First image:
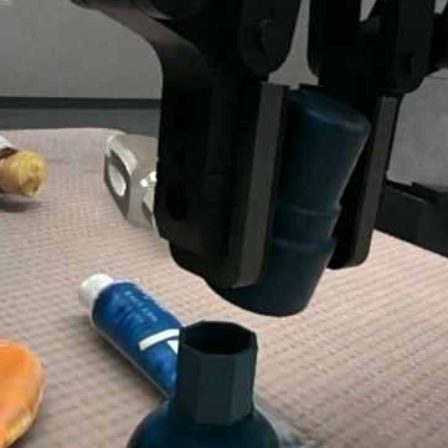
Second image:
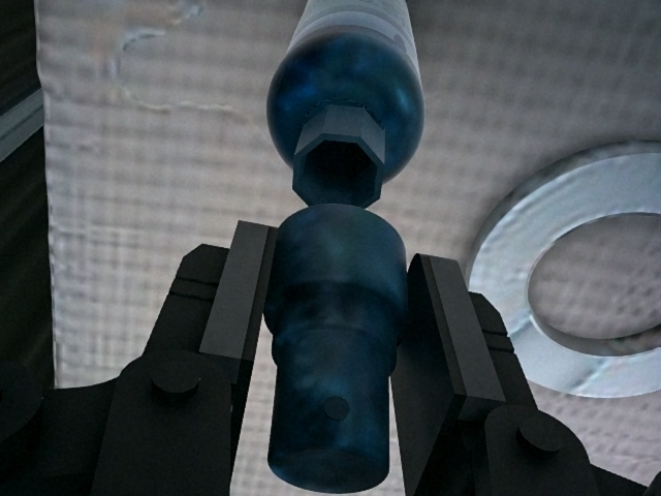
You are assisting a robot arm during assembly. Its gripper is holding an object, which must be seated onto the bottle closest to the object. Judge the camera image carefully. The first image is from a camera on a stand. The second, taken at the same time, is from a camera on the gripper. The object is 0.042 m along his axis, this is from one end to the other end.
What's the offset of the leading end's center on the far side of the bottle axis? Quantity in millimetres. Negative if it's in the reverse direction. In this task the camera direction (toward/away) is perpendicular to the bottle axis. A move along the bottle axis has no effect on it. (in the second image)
7.0

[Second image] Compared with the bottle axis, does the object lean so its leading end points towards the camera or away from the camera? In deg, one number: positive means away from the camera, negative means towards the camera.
-15

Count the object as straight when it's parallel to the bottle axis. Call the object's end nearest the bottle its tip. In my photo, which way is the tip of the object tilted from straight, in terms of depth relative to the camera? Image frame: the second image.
Toward the camera
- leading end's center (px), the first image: (254, 284)
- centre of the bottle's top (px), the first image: (218, 338)
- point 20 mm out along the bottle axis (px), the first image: (227, 255)
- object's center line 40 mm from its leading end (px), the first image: (320, 114)
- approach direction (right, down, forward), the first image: [-0.14, 0.93, 0.33]
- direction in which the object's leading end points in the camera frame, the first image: [-0.35, 0.82, 0.45]
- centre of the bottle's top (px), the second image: (337, 177)
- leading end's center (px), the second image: (339, 249)
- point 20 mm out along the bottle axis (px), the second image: (330, 228)
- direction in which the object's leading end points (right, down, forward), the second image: [0.07, -0.73, 0.68]
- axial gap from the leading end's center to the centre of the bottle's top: 15.2 mm
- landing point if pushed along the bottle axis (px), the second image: (343, 210)
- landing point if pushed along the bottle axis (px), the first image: (247, 347)
